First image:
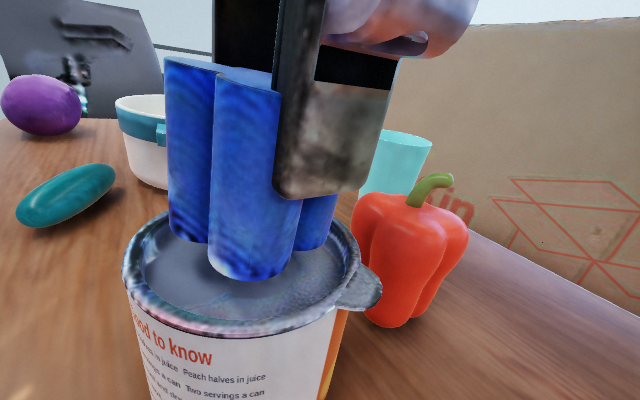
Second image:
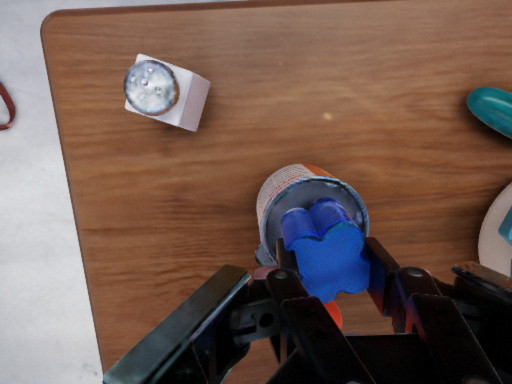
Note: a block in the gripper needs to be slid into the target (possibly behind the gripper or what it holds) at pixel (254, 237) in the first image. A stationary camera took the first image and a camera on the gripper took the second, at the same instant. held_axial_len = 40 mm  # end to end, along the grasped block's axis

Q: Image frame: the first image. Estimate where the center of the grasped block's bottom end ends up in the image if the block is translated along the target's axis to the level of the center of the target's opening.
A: (253, 238)
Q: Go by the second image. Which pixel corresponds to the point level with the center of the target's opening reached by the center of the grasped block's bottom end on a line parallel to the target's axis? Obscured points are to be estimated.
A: (315, 229)
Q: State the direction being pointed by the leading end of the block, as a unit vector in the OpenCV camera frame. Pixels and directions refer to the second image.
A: [0.02, -0.27, 0.96]
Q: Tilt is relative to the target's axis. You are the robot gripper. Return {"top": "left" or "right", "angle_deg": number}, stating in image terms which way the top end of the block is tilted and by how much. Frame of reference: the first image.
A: {"top": "right", "angle_deg": 4}
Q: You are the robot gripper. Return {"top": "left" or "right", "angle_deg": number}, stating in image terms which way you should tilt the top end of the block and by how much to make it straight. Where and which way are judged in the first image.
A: {"top": "left", "angle_deg": 4}
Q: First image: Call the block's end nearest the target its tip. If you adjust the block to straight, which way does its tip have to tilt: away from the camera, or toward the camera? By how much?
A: Toward the camera, 2 degrees
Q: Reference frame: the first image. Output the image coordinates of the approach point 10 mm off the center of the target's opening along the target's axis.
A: (255, 208)
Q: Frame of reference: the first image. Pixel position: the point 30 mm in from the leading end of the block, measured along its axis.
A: (267, 124)
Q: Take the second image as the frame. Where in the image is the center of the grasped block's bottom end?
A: (316, 231)
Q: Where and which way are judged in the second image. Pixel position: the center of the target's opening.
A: (315, 230)
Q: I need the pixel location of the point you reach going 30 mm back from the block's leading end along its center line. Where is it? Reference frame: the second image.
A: (326, 255)
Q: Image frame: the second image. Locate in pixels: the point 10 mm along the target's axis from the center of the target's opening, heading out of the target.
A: (319, 235)
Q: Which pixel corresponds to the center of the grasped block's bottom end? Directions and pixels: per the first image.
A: (253, 226)
